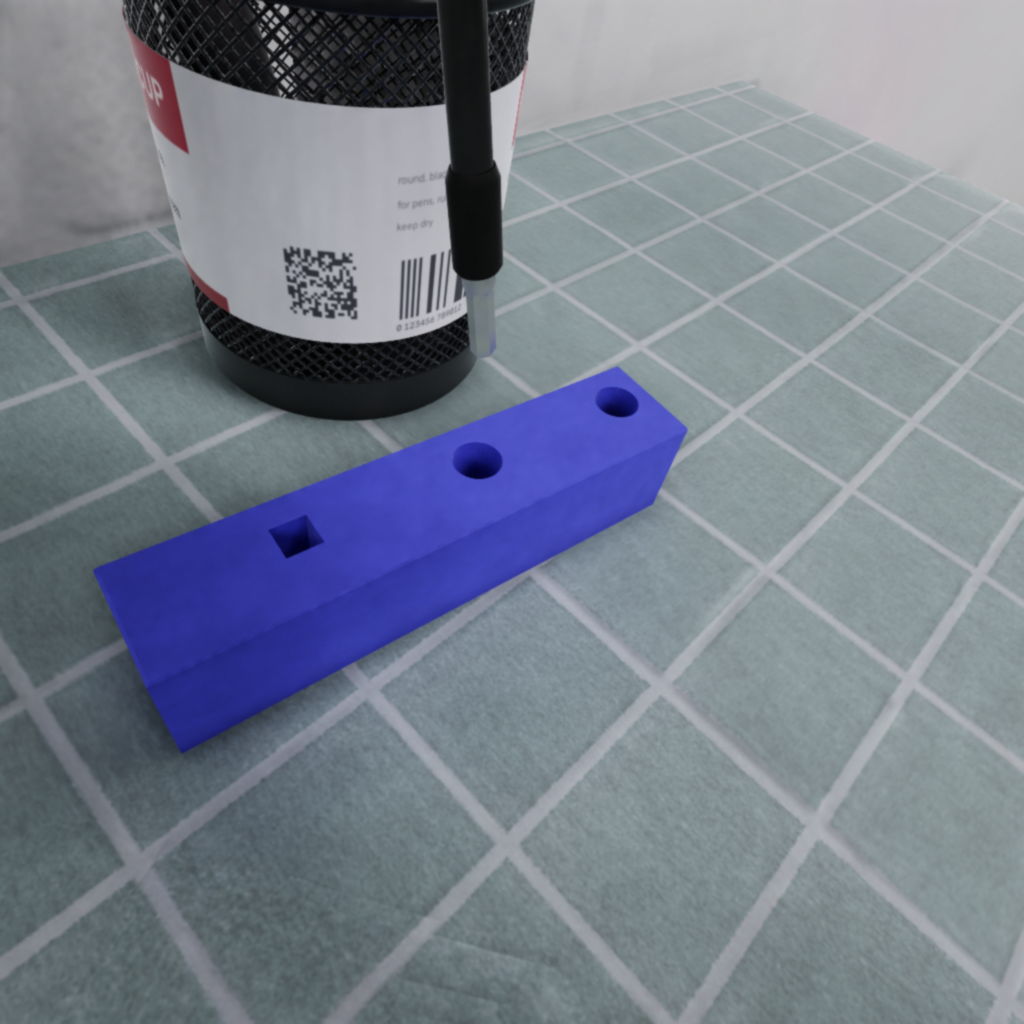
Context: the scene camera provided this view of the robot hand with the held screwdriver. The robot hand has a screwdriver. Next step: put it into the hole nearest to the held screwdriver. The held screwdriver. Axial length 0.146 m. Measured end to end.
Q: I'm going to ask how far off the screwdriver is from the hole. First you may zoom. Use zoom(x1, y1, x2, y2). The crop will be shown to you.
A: zoom(240, 110, 720, 590)
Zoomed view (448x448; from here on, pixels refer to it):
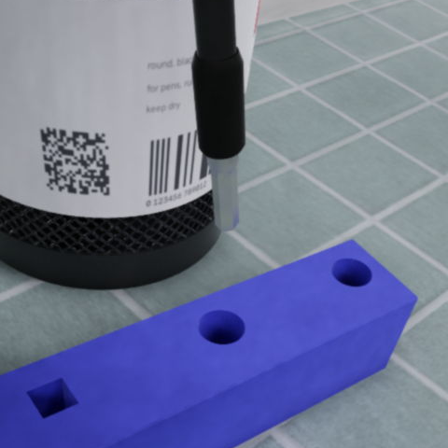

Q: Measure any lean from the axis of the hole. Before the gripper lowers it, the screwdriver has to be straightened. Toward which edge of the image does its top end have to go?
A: Right

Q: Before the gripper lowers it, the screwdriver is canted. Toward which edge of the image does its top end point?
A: Left

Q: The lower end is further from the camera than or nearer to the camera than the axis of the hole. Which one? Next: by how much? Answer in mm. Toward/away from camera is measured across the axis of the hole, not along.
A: Nearer, 4 mm

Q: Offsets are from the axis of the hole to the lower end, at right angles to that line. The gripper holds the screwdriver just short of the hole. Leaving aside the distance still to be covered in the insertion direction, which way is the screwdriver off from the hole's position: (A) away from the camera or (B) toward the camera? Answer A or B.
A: B

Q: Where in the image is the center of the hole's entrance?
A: (221,326)

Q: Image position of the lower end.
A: (227,226)

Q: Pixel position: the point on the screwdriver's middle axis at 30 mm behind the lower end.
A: (215,62)

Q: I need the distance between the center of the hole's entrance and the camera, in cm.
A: 14.8 cm

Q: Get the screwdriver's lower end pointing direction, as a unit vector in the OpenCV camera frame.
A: [0.03, 0.65, 0.76]

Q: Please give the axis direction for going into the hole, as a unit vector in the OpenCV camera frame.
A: [-0.15, 0.64, 0.76]

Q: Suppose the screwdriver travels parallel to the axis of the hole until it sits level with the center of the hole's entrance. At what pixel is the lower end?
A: (210,337)

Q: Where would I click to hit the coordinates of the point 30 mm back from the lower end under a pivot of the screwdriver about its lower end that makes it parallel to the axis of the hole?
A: (251,65)
